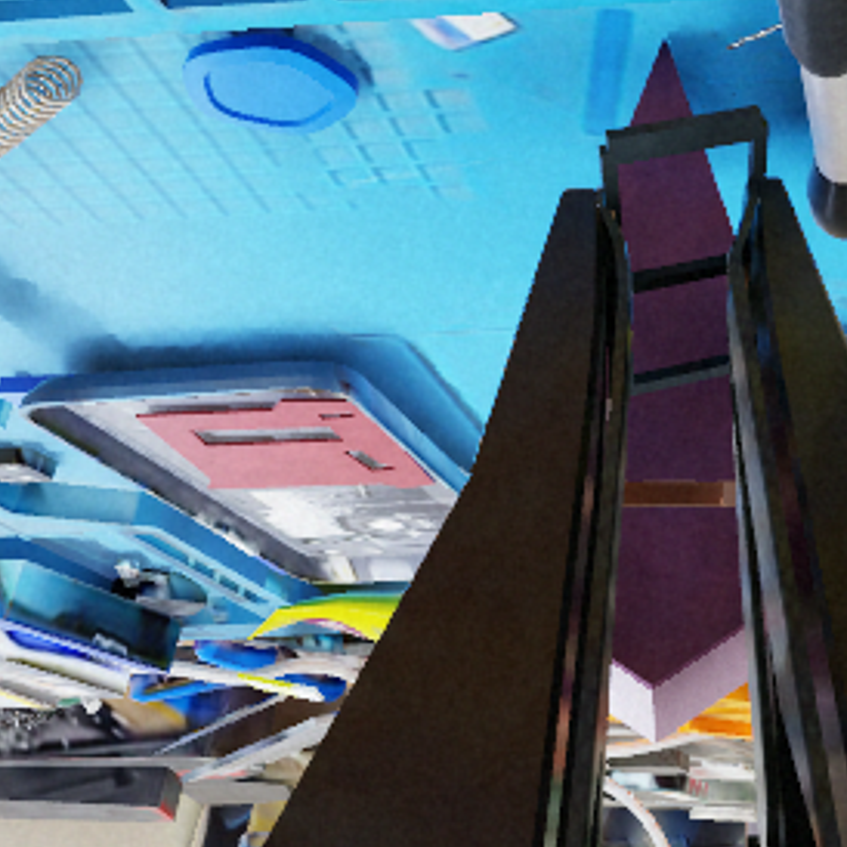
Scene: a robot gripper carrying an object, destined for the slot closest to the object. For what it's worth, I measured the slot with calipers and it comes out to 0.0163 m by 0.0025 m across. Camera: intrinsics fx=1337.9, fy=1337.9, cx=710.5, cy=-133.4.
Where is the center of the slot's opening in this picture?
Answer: [655, 493]
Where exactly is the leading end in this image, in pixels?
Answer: [687, 378]
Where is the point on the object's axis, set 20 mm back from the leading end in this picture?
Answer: [686, 229]
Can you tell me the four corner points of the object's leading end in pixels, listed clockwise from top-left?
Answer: [618, 387], [750, 358], [754, 368], [621, 398]
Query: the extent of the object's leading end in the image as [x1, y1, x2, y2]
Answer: [618, 358, 754, 398]
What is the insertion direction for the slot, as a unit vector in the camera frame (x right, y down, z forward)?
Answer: [-0.02, 0.64, 0.76]
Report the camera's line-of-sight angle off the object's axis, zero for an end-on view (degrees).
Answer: 42
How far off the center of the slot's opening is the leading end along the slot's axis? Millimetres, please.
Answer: 32 mm
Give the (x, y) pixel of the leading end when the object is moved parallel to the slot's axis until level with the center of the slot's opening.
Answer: [685, 471]
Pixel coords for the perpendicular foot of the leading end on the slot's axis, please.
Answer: [652, 403]
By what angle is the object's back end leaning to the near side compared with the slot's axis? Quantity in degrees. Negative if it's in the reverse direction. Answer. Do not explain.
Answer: -22
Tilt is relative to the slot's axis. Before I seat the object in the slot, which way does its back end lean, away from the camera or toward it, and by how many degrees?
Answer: Away from the camera, by 22 degrees.
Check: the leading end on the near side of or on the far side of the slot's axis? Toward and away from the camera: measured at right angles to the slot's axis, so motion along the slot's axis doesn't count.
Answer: far side
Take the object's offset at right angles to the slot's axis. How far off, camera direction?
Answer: 2 mm too far from the camera.
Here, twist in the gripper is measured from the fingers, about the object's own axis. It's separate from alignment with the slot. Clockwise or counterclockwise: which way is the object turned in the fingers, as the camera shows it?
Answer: counterclockwise
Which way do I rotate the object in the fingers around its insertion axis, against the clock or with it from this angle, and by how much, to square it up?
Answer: With the clock, 14°
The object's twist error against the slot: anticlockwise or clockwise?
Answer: The twist error is anticlockwise.
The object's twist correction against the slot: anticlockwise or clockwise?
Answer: The twist correction is clockwise.
